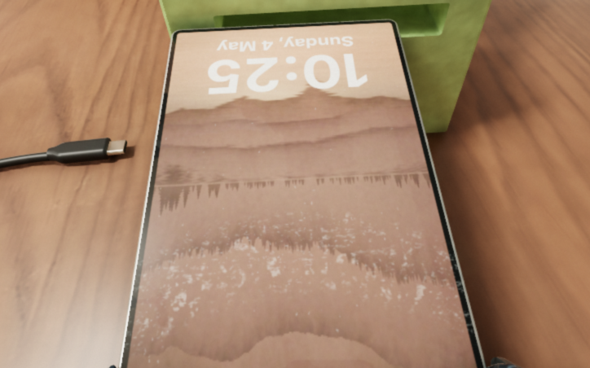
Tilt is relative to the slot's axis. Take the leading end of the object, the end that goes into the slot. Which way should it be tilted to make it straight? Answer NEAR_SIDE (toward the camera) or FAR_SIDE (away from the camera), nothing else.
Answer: FAR_SIDE

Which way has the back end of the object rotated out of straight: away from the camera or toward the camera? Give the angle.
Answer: Away from the camera, 10°

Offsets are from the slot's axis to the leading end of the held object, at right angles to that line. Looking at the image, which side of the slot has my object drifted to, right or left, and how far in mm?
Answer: Left, 16 mm

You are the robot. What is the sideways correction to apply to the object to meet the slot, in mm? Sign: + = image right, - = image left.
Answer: +16 mm

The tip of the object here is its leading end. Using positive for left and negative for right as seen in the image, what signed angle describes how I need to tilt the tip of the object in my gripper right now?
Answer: 2°
